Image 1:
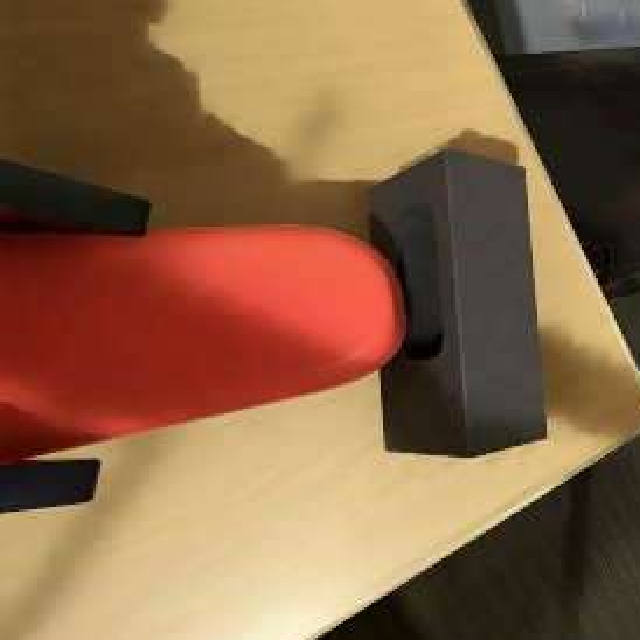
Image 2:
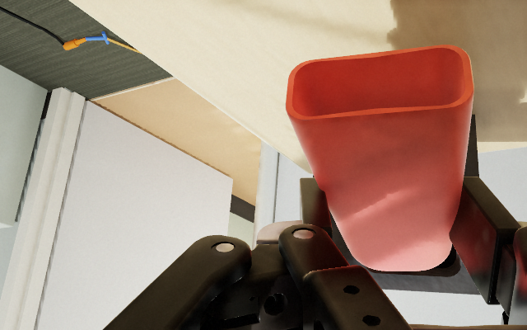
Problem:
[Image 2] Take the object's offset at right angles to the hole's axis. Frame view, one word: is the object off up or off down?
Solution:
down
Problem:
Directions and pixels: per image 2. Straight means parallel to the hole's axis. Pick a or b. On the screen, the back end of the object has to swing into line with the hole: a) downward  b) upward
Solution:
a
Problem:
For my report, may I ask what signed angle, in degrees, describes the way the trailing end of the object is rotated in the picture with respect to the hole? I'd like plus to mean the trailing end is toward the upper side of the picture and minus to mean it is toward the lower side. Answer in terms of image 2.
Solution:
+33°
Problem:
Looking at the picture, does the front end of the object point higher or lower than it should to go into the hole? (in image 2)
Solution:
lower
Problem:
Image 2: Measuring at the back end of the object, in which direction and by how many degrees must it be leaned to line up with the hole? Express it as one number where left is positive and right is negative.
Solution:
-6°
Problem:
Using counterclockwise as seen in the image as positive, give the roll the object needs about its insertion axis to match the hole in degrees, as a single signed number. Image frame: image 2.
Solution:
-3
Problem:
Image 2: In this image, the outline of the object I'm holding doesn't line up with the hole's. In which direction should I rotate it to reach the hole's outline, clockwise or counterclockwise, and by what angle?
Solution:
Clockwise, 3°.
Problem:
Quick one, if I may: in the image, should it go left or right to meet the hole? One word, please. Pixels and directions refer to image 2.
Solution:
right
